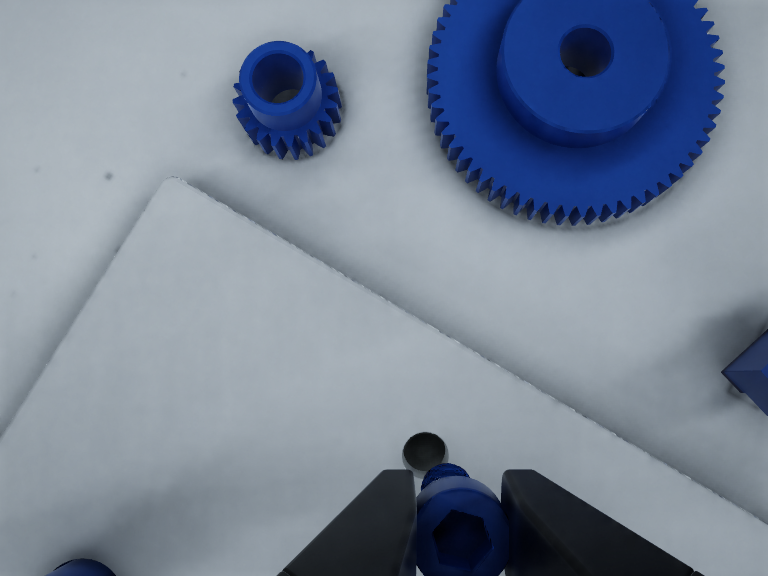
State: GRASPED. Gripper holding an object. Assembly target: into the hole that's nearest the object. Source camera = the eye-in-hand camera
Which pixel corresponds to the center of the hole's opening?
(425, 455)
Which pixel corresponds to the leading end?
(446, 488)
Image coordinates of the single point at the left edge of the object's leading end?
(420, 488)
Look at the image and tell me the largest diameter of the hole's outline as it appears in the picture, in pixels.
47 px
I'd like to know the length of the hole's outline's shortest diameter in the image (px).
45 px
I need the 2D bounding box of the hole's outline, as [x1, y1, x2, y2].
[402, 432, 448, 478]
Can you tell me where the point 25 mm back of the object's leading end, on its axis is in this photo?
(459, 531)
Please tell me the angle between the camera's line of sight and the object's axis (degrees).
13 deg
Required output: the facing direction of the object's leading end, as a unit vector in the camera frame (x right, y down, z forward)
[0.01, 0.02, 1.00]
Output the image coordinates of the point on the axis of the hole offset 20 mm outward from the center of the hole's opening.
(427, 465)
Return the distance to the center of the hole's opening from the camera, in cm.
16.5 cm
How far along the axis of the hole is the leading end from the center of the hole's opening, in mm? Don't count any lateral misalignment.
Can't tell exactly when looking along the axis: roughly 16 to 34 mm. A side view would settle it.
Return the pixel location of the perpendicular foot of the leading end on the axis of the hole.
(428, 472)
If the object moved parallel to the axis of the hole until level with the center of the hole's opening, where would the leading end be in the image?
(440, 468)
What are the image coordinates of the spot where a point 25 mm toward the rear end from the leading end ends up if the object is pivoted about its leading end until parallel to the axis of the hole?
(454, 513)
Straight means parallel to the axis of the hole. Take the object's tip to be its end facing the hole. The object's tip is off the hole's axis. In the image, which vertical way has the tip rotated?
Up
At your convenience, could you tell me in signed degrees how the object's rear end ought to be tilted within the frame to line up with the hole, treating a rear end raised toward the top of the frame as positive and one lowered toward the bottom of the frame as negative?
+5°
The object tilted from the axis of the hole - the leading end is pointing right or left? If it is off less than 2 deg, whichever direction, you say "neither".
neither
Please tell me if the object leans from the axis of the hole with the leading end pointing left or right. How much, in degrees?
left, 1 deg
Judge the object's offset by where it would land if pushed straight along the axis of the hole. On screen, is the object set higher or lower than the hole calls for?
lower
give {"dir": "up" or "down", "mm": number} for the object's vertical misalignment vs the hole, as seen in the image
{"dir": "down", "mm": 2.5}
